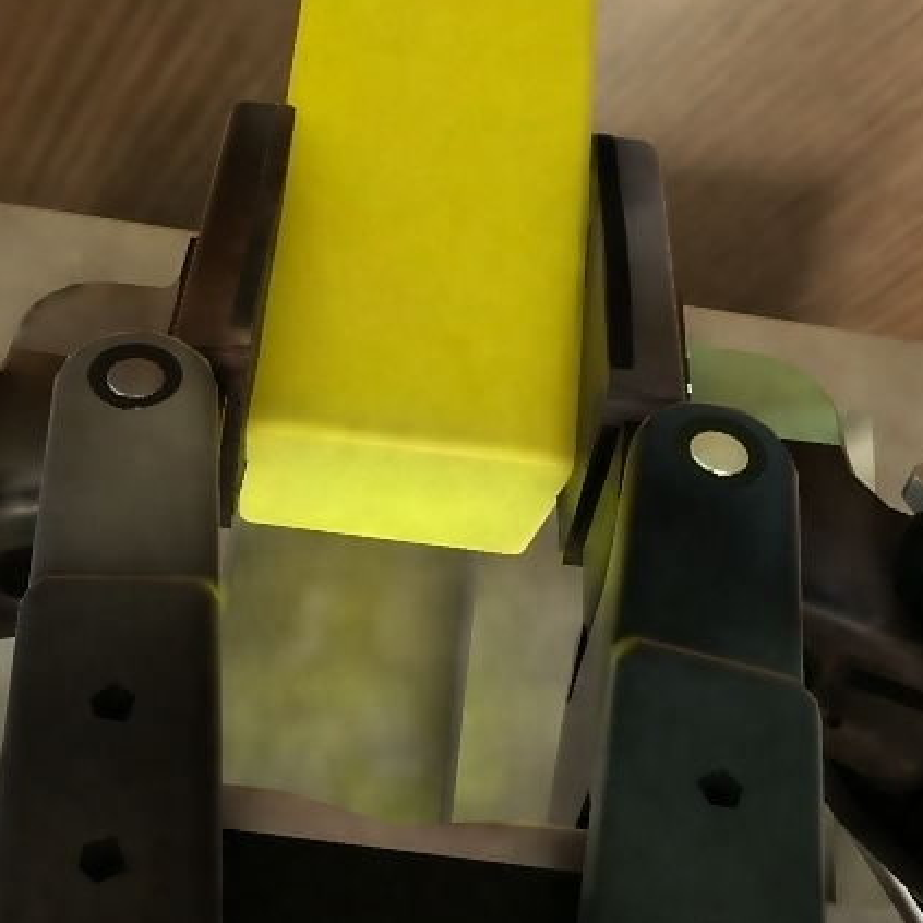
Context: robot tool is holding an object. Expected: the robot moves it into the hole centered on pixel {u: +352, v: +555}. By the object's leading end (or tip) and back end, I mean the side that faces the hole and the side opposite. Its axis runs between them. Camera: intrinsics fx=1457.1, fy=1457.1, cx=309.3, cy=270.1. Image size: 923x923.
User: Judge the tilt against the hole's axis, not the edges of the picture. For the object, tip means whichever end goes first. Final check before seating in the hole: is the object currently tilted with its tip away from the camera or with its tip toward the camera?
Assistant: It is tilted with its tip 4° away from the camera.
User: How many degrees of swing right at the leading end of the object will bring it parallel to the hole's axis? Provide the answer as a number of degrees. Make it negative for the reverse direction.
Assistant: +1
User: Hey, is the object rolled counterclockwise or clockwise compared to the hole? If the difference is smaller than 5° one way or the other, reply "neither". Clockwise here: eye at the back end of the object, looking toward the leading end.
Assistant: neither
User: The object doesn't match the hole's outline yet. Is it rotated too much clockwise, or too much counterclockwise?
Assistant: It's rotated too much counterclockwise.
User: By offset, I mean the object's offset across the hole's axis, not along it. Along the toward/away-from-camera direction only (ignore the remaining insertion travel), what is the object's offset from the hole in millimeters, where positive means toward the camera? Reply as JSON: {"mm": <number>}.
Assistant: {"mm": -22}
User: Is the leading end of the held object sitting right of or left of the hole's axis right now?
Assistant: Right
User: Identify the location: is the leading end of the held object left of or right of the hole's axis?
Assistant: Right
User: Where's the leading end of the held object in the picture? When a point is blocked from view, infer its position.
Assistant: (405, 282)
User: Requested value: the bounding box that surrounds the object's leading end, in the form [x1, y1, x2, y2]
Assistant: [237, 48, 547, 558]
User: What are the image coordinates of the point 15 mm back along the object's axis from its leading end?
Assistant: (419, 219)
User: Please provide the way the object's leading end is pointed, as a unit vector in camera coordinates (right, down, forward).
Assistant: [-0.04, 0.44, 0.90]
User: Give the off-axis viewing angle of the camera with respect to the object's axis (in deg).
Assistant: 26
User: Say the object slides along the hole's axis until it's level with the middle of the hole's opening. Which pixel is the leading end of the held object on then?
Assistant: (386, 394)
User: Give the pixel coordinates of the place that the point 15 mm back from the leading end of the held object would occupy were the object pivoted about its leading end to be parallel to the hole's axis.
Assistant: (417, 211)
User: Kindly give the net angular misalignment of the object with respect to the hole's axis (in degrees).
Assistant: 4
